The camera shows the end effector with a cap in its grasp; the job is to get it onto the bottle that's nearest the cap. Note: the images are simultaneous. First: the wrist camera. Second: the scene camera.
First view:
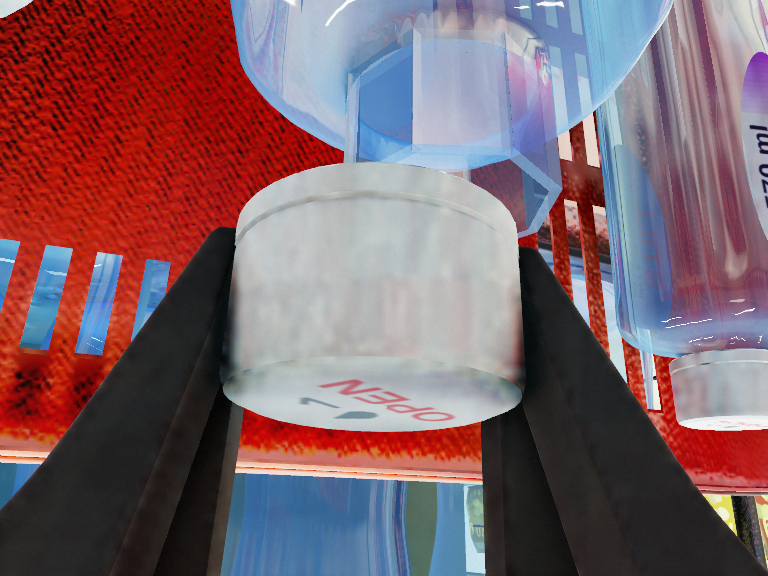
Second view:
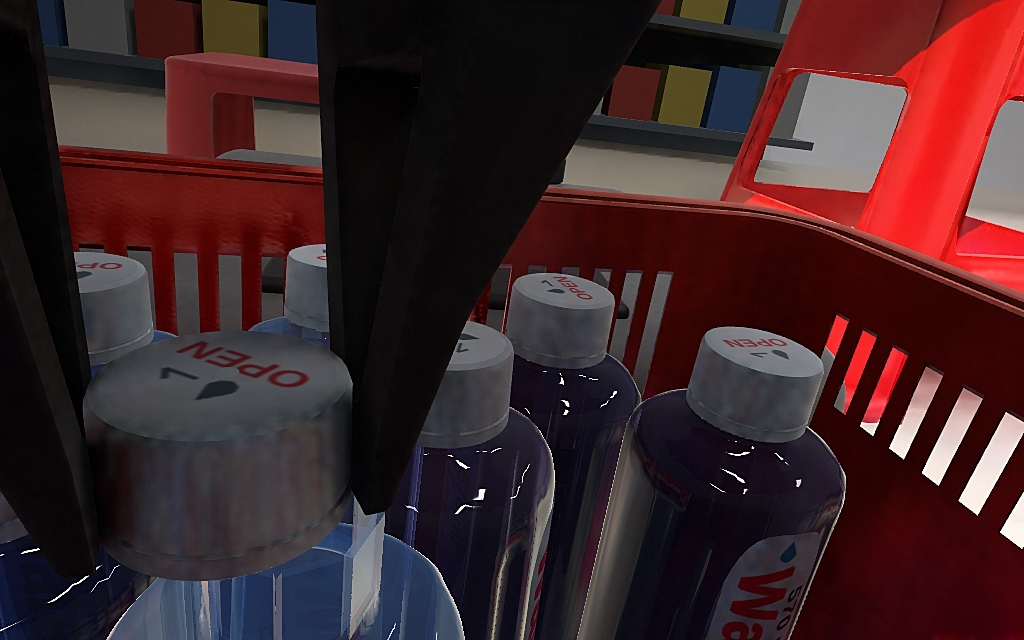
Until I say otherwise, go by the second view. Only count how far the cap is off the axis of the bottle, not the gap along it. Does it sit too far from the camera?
No.

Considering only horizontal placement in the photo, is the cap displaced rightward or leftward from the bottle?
It's displaced leftward.

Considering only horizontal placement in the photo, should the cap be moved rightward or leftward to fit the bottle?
It should be moved rightward.
